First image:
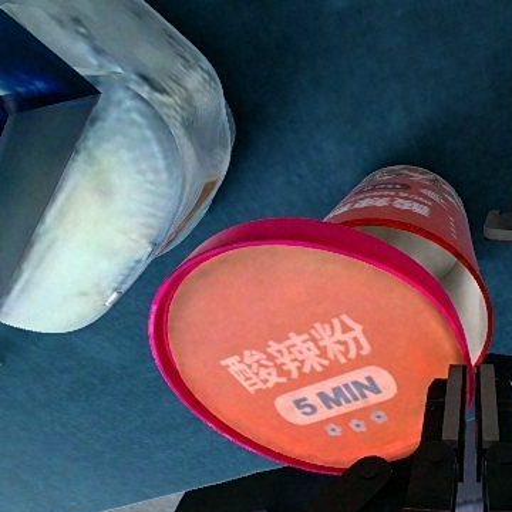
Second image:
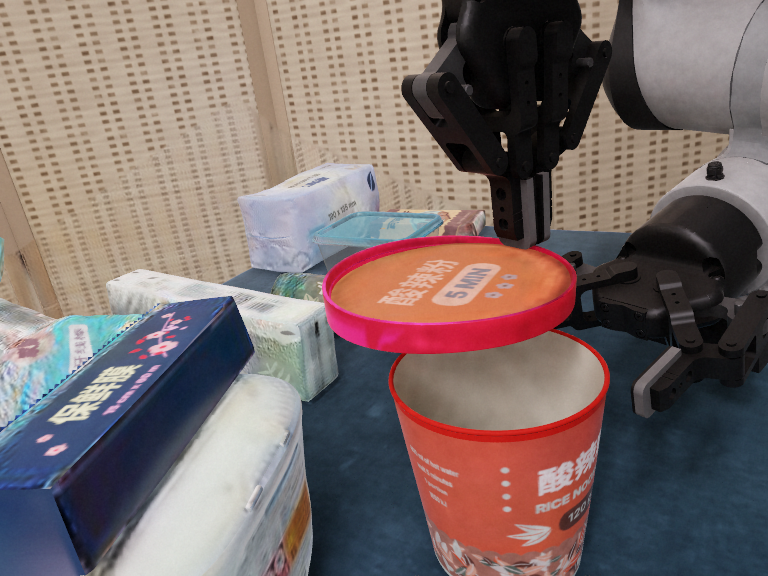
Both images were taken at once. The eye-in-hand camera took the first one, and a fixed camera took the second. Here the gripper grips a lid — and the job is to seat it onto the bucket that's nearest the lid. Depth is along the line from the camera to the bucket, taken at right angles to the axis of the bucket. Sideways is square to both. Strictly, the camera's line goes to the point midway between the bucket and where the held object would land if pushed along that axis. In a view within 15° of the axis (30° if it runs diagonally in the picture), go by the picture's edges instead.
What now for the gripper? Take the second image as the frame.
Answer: Move the lid 20.9 mm right. Then slide it straight on.
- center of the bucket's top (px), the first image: (381, 328)
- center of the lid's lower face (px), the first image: (325, 359)
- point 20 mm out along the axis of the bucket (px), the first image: (375, 354)
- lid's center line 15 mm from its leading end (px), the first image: (316, 385)
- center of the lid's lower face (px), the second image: (447, 299)
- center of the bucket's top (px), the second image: (494, 368)
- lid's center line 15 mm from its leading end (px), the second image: (444, 271)
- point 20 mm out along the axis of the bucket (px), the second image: (492, 333)
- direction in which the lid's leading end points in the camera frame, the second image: [0.13, 0.92, 0.36]
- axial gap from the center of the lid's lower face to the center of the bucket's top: 40.2 mm
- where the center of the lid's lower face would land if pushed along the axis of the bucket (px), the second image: (453, 371)
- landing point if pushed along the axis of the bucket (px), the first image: (346, 303)
